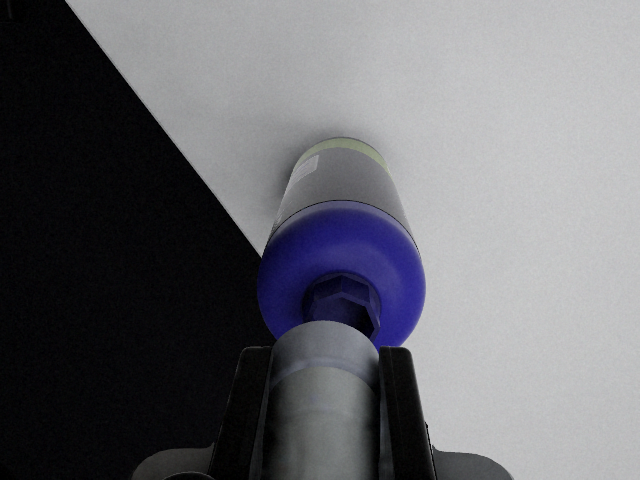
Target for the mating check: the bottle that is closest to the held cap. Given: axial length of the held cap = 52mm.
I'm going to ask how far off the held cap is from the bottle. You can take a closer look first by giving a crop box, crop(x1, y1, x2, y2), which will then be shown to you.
crop(190, 190, 480, 480)
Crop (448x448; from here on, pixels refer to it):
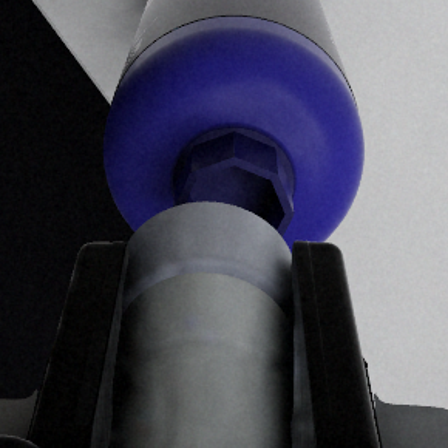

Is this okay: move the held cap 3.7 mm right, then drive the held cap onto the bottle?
Not yet. Swing the held cap's back end 5° toward the camera, pivoting on its leading end. Then make that move, and push it straight on.

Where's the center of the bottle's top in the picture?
(233, 212)

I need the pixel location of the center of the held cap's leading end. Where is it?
(207, 275)

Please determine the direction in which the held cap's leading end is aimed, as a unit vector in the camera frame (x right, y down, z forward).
[0.03, -0.40, 0.92]

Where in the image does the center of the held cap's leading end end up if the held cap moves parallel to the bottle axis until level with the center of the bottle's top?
(210, 208)

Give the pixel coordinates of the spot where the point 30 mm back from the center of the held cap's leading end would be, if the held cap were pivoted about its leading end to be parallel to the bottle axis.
(199, 416)
